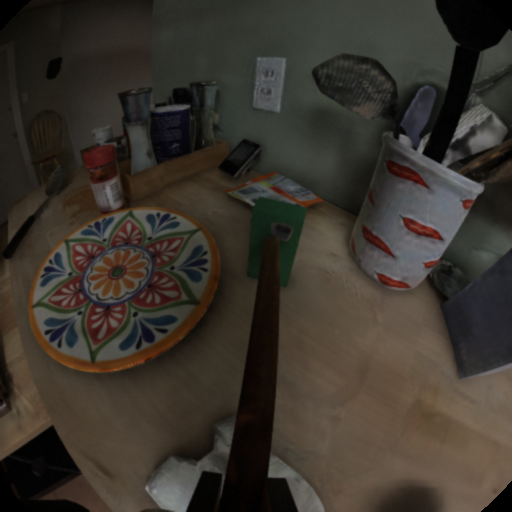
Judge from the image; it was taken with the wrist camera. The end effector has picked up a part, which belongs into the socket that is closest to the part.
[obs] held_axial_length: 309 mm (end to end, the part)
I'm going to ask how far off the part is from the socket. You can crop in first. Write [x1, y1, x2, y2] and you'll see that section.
[240, 200, 340, 300]
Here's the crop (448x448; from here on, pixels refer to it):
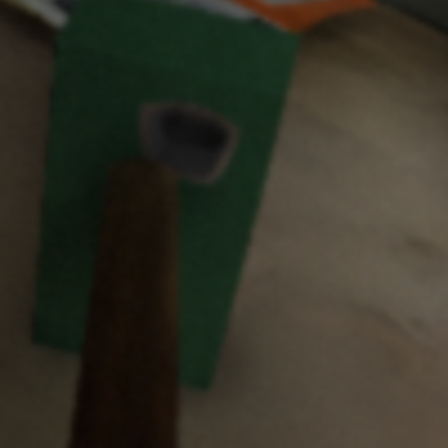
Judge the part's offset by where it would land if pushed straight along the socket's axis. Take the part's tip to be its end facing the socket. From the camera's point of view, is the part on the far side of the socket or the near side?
The far side
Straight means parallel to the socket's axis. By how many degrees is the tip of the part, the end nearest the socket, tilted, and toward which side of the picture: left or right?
8.5° to the left
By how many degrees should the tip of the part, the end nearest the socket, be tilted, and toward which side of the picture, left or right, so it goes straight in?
8.5° to the right
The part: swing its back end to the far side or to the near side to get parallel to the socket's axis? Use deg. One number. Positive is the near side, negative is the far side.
-12.5
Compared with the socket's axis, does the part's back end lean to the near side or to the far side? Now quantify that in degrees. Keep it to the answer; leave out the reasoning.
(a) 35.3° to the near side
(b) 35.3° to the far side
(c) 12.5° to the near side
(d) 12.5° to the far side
c
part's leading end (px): x=141, y=183
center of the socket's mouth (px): x=186, y=142
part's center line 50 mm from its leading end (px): x=130, y=322
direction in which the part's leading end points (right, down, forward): [0.09, -0.53, 0.84]
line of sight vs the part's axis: 28.5°
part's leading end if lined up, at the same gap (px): x=177, y=165
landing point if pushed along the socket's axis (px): x=150, y=160
